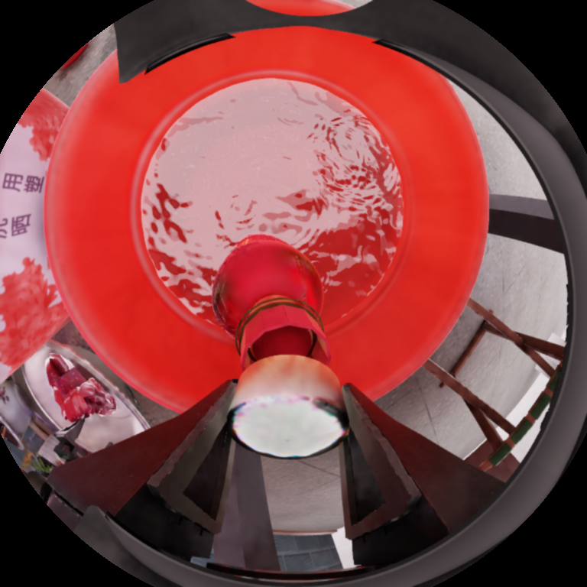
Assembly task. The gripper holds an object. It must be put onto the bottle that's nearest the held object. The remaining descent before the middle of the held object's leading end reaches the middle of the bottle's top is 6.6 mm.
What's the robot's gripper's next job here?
Tilt the object's rear end 12° right, pivoting on its leading end. Move the object 3.0 mm right and 12.0 mm closer to the camera. Then guide it straight on.
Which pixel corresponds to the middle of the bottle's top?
x=287, y=363
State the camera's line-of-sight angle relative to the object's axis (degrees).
47°
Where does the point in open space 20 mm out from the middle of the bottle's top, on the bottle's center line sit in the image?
x=297, y=395
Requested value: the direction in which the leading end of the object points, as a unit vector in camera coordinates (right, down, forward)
[0.02, -0.37, 0.93]
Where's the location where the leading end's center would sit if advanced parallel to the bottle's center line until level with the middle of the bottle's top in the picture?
x=286, y=383
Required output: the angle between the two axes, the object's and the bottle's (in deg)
12°
